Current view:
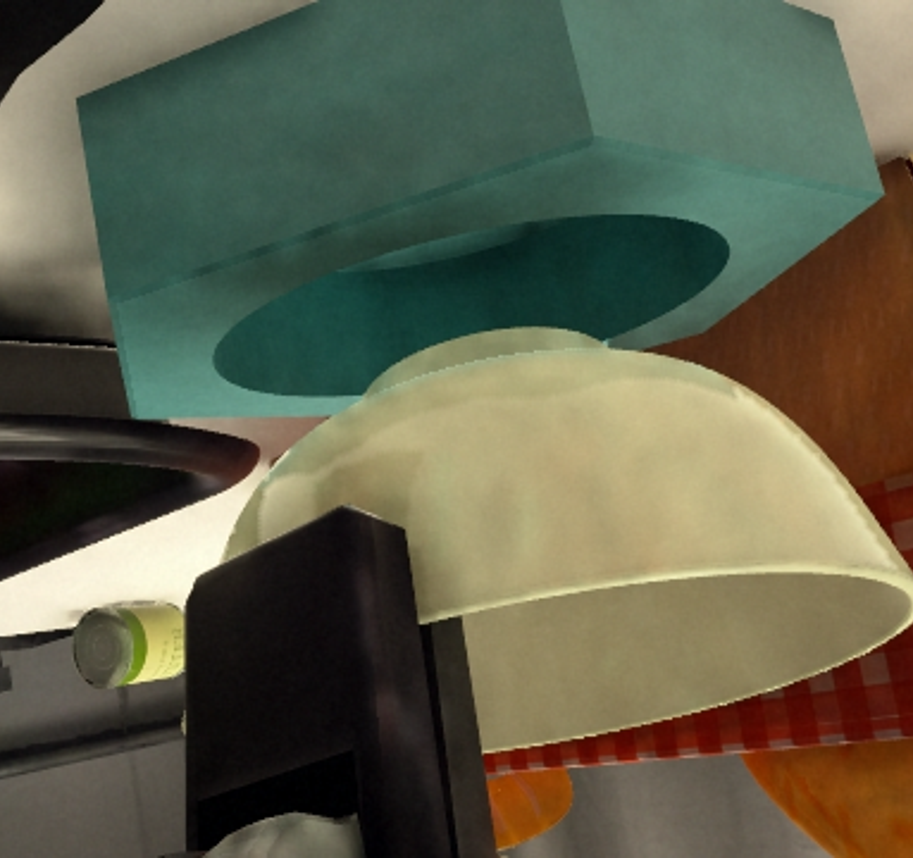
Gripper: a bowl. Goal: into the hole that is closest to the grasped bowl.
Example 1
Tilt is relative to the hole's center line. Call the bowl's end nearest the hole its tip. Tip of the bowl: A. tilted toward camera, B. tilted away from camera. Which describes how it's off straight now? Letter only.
B

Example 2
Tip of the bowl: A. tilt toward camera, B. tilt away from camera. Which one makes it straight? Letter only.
A

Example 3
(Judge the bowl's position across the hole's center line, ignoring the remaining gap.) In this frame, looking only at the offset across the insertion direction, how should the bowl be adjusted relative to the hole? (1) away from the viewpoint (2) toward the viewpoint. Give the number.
1

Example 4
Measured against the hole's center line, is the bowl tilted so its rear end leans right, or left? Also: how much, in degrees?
1 degree left

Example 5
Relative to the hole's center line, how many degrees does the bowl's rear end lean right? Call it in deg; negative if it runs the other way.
-1
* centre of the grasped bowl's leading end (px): (487, 391)
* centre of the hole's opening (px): (469, 321)
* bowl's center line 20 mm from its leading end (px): (518, 541)
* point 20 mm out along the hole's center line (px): (498, 453)
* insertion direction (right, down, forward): [-0.19, -0.96, 0.20]
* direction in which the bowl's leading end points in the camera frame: [-0.15, -0.90, 0.40]
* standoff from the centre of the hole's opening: 15.7 mm
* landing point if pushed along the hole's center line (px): (462, 274)
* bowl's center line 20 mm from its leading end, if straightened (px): (522, 547)
